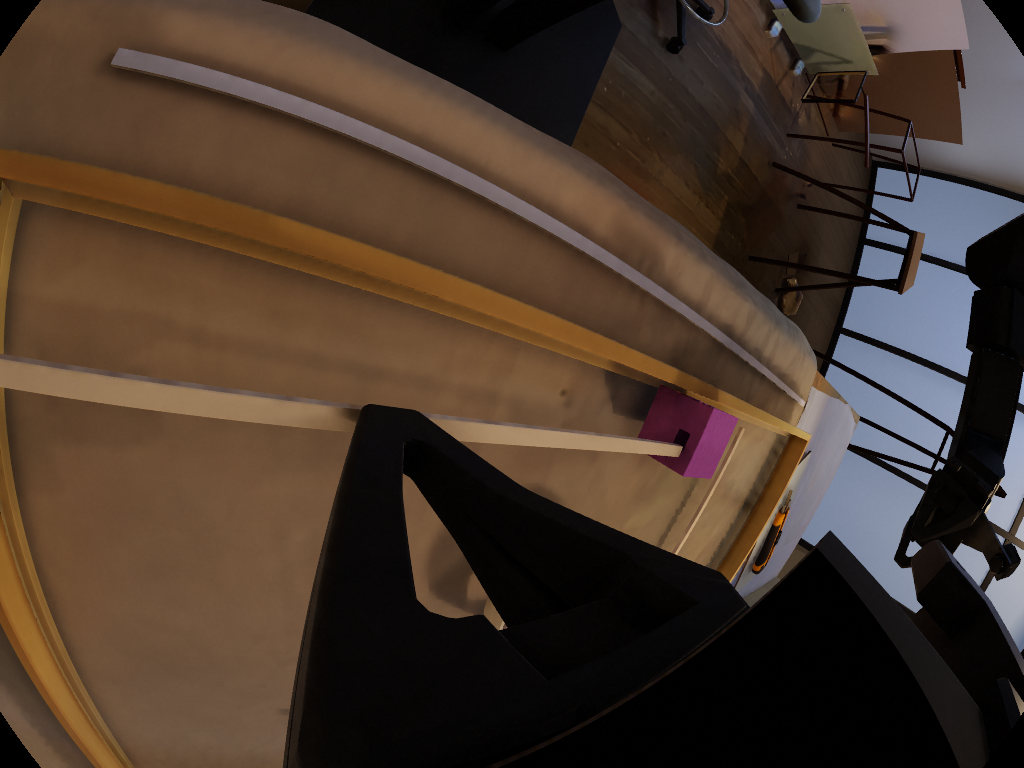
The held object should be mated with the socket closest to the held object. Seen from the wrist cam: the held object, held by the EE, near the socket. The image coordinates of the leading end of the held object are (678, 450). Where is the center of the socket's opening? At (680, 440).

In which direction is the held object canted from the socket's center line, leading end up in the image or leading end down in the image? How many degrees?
3 degrees up
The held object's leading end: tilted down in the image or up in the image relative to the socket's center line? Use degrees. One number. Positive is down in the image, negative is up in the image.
-3
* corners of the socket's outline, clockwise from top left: (679, 428), (690, 434), (681, 453), (670, 447)
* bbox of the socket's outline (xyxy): [670, 428, 690, 453]
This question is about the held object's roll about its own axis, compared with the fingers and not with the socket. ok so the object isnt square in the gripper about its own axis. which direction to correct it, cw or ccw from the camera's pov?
cw
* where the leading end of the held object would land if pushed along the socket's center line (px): (682, 451)
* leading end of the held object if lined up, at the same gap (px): (676, 439)
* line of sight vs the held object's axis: 26 degrees
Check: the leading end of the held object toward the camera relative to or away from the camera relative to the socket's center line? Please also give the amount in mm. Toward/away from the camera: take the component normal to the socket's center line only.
2 mm toward
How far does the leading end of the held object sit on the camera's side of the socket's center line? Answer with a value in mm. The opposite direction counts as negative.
2
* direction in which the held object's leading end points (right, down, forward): [0.75, 0.15, 0.65]
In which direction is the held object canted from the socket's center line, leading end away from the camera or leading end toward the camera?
away
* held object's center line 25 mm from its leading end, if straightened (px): (651, 445)
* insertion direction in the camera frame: [0.78, 0.21, 0.59]
